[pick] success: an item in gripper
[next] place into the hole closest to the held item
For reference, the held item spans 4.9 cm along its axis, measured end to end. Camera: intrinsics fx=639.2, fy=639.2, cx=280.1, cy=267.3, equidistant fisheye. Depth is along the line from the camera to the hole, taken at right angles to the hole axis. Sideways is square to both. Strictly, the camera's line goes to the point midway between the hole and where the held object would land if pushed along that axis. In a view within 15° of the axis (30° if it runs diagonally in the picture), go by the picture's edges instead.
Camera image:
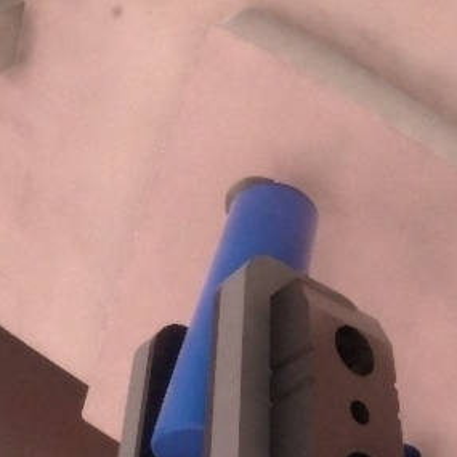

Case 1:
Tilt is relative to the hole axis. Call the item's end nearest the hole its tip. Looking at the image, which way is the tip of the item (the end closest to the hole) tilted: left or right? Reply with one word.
left
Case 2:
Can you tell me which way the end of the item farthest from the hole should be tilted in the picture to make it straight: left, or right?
Left
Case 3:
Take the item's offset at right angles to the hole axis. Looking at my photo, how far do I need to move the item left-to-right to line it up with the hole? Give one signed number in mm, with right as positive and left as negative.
-1.7 mm
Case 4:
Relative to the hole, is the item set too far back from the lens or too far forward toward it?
Too far forward toward the lens, 8.5 mm.
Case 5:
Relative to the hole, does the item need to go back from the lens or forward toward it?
Back from the lens, 8.5 mm.
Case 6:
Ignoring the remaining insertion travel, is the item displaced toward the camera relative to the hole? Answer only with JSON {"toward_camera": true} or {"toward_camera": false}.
{"toward_camera": true}
